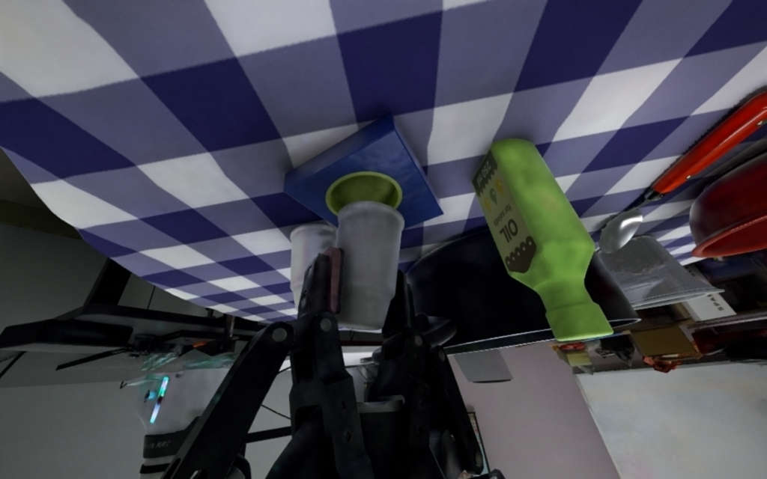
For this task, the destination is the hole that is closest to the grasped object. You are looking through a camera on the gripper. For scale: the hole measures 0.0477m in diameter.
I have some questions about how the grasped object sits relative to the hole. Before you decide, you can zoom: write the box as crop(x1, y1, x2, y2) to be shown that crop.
crop(260, 150, 490, 380)
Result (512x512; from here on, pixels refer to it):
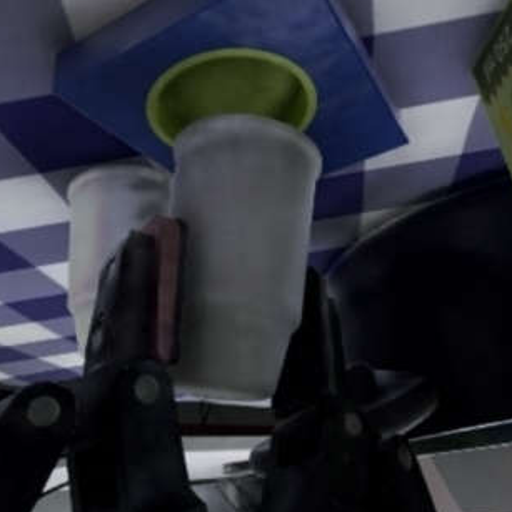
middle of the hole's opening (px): [233, 112]
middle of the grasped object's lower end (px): [248, 158]
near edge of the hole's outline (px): [226, 56]
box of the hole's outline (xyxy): [155, 56, 308, 155]
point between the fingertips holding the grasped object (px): [232, 251]
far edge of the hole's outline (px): [238, 155]
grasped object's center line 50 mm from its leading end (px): [227, 316]
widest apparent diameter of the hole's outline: 153 px
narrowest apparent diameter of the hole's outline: 99 px
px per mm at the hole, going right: 3.2
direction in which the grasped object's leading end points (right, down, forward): [0.09, -0.88, 0.46]
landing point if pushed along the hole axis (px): [243, 122]
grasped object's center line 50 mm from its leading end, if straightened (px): [266, 313]

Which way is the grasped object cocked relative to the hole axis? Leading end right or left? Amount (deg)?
right, 12°

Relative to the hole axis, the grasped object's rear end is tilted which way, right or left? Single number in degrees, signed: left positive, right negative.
12

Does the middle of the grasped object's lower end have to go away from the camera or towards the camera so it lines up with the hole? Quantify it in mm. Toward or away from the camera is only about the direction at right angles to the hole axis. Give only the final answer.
towards, 5.6 mm

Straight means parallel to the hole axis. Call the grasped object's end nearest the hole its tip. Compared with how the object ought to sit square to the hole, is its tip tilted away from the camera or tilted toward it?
Toward it

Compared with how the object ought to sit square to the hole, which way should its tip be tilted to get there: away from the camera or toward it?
Away from the camera

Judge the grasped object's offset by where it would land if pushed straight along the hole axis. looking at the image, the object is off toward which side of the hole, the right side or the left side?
the right side
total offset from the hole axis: 6.3 mm
